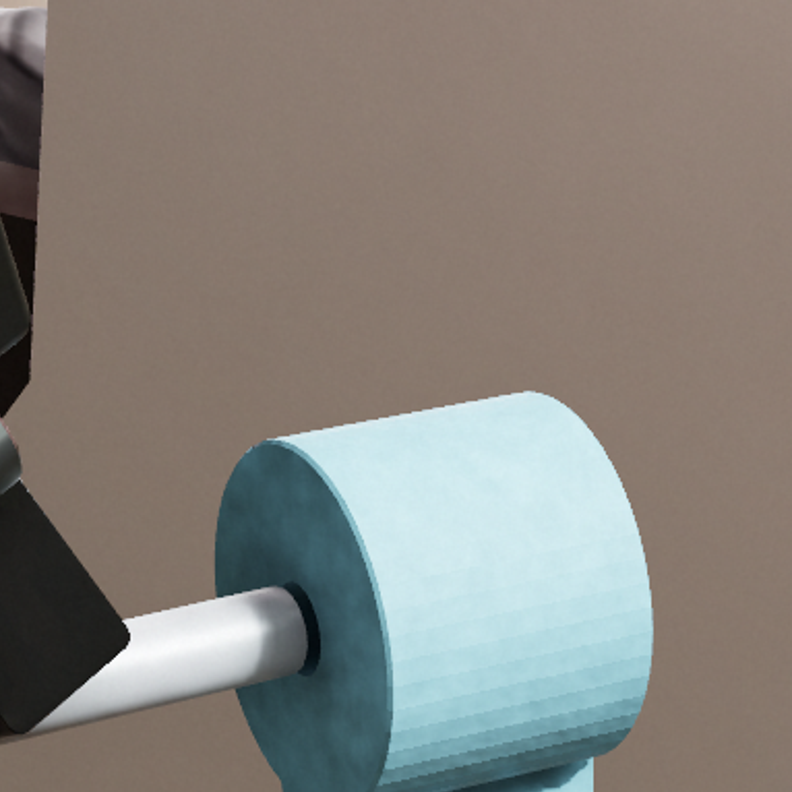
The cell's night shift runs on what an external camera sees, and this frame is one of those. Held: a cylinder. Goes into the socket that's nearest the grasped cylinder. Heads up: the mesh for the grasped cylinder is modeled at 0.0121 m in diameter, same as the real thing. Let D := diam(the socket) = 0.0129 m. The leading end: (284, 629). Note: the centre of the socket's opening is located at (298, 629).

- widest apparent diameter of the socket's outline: 96 px
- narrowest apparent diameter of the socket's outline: 41 px
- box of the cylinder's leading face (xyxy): [261, 585, 308, 674]
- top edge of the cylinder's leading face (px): (274, 585)
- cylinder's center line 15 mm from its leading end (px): (187, 652)
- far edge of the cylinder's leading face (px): (263, 634)
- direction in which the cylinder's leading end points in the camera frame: [0.82, -0.18, 0.54]
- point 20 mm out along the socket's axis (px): (163, 657)
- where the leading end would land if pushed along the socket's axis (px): (299, 626)
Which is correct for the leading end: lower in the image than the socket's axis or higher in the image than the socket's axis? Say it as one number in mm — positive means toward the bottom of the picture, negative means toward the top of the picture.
-0.3
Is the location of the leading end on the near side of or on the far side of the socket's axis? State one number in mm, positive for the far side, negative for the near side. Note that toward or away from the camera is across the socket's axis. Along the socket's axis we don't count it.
-0.4
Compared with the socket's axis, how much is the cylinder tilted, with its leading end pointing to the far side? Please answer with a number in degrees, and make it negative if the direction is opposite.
4
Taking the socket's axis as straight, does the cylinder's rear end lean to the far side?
no
